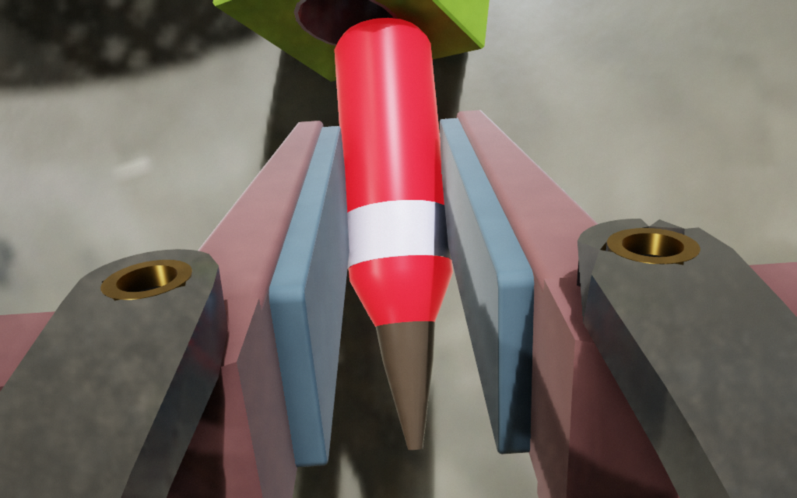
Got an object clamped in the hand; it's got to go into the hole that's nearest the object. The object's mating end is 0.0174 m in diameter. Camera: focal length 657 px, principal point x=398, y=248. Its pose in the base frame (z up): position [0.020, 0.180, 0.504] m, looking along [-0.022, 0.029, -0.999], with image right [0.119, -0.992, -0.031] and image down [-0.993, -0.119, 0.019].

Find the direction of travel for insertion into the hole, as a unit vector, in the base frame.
[0.98, 0.00, -0.21]

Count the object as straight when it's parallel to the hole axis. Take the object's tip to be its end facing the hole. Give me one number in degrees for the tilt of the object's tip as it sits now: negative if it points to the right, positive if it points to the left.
+11°

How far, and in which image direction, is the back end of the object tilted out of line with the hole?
11° to the right

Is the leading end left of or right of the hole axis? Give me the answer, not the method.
right

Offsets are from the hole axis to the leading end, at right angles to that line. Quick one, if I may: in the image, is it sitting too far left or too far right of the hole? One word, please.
right

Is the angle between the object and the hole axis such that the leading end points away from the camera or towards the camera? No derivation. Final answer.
away

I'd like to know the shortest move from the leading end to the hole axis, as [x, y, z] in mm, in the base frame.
[0.0, 6.6, 0.2]

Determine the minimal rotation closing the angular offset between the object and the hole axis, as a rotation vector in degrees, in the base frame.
[-2, 0, -11]
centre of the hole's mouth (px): x=347, y=22
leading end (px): x=381, y=40
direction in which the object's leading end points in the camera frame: [-0.08, -0.98, 0.20]
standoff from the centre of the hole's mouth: 3 mm
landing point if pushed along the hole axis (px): x=383, y=27
